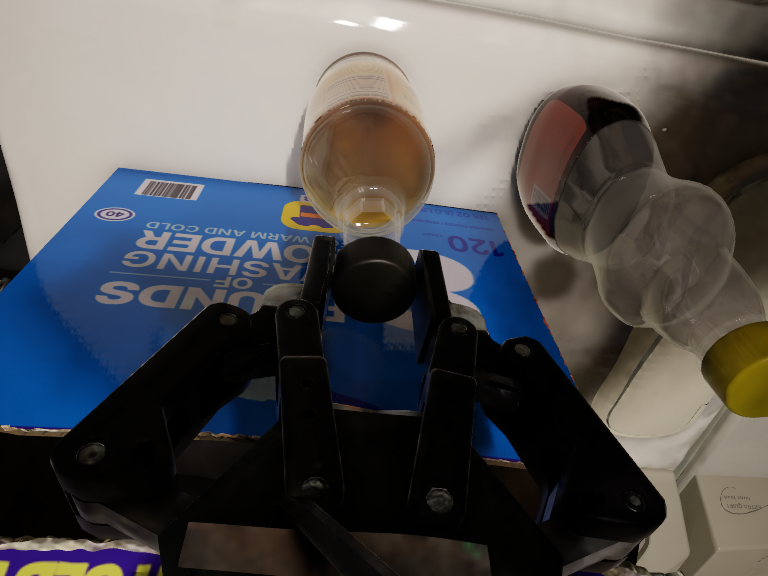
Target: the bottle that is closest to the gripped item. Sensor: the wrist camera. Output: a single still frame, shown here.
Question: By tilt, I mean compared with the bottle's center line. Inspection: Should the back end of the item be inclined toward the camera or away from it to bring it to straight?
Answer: The back end should be inclined 3° toward the camera.
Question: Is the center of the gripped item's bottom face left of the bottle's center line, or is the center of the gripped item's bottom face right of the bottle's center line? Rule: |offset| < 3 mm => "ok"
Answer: ok
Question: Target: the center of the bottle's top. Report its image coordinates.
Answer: (372, 234)
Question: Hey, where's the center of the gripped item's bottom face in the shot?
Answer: (373, 270)
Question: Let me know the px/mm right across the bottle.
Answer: 2.5
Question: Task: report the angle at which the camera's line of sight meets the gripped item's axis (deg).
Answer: 36 degrees
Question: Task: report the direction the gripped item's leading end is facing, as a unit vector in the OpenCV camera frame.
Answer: [-0.03, -0.61, 0.79]
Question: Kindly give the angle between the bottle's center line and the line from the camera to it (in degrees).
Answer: 29 degrees
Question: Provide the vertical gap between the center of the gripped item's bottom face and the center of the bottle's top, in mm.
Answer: 26.4 mm
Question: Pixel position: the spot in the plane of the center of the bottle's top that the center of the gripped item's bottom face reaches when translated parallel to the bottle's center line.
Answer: (371, 235)
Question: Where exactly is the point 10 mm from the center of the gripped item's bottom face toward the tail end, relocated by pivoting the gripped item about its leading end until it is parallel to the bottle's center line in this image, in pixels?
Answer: (374, 286)
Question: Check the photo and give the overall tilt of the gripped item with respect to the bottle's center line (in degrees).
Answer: 3 degrees
